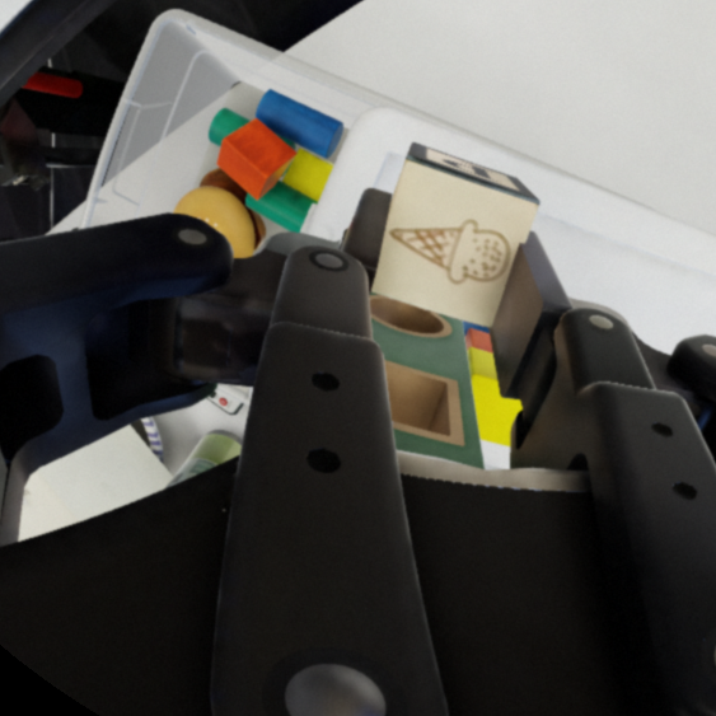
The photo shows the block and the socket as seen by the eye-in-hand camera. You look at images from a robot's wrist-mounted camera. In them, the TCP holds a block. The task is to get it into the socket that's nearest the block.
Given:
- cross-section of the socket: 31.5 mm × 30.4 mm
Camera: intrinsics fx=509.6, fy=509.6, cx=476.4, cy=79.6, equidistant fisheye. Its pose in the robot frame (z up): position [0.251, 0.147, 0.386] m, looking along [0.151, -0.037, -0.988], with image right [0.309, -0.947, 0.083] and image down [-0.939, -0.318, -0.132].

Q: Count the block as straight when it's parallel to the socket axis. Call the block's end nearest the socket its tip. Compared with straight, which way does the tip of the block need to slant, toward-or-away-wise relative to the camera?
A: Toward the camera
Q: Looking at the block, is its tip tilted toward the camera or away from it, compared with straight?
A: away
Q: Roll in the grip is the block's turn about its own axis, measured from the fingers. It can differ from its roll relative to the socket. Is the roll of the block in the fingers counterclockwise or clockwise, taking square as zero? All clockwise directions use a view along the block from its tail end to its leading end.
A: clockwise
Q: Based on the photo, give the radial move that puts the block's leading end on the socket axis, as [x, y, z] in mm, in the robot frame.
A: [0.0, 0.3, -2.9]
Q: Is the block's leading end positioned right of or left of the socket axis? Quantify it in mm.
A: right, 0.5 mm
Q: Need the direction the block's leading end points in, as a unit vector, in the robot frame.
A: [-0.99, 0.03, -0.10]
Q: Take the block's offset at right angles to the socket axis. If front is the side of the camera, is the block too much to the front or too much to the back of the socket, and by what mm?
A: Too much to the front, 2.8 mm.
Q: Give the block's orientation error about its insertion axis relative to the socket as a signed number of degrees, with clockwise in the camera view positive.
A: -3°
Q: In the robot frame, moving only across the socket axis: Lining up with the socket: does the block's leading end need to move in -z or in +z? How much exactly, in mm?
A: -z, 2.9 mm
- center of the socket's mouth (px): (390,390)
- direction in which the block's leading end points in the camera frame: [-0.34, 0.94, -0.05]
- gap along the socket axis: 31.5 mm
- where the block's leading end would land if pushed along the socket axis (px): (390,395)
